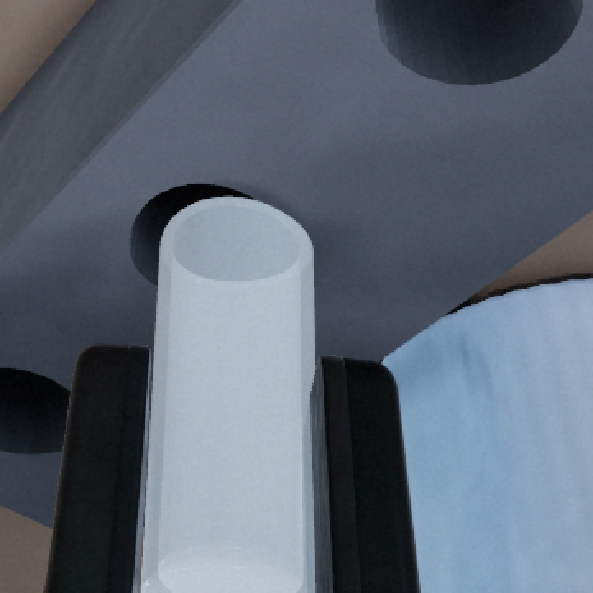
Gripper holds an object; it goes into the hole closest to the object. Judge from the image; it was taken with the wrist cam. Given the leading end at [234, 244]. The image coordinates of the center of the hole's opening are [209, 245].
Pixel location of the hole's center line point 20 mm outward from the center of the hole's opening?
[198, 412]
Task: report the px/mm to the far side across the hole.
6.5
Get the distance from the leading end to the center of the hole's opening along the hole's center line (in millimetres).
2
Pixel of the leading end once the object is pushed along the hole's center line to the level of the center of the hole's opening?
[235, 230]
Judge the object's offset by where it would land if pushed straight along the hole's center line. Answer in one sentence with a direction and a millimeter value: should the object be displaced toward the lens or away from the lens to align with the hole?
It should be displaced 3 mm away from the lens.
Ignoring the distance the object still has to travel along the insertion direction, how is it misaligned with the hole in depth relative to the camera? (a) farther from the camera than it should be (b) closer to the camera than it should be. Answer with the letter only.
b
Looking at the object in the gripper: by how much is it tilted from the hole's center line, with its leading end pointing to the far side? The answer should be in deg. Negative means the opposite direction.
-7
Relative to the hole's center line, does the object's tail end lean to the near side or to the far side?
Far side
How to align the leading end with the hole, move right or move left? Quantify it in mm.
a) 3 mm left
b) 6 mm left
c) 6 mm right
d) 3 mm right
a
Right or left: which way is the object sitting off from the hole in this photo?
right
